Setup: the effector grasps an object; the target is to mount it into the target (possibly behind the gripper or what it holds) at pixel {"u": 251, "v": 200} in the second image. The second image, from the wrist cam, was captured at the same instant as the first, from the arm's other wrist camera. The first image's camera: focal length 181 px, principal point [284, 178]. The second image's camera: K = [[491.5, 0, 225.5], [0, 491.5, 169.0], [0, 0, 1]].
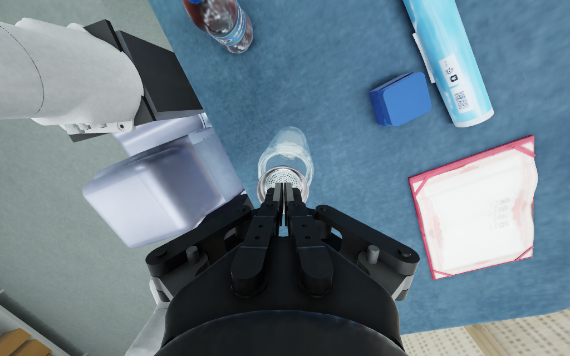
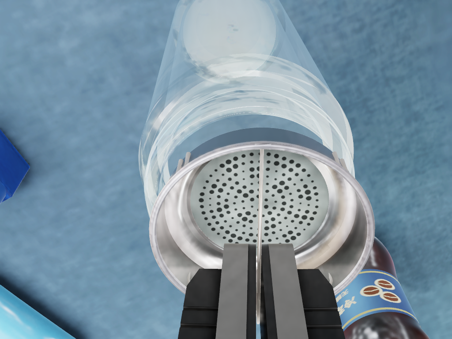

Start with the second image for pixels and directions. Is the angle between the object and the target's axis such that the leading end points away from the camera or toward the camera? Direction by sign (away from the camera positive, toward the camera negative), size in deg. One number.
-1.0
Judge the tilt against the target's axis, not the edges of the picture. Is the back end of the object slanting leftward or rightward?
It slants leftward.
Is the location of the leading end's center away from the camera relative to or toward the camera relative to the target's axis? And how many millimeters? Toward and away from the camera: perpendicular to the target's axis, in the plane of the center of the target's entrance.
toward, 6 mm
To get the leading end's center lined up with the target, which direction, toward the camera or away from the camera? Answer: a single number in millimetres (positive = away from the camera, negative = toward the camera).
6
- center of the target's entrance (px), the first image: [284, 176]
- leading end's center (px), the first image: [283, 185]
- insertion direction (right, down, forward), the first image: [0.07, -0.38, 0.92]
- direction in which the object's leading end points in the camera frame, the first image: [0.00, -0.35, 0.94]
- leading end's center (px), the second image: [258, 202]
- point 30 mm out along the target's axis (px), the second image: [261, 275]
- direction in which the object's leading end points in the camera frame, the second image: [0.03, -0.53, 0.85]
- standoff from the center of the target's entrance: 10 mm
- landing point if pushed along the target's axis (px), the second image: [255, 182]
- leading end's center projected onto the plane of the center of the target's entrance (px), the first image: [283, 181]
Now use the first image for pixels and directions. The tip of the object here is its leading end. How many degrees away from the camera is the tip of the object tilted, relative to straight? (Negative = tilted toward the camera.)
2.1°
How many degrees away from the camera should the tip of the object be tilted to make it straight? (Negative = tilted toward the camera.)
-2.1°
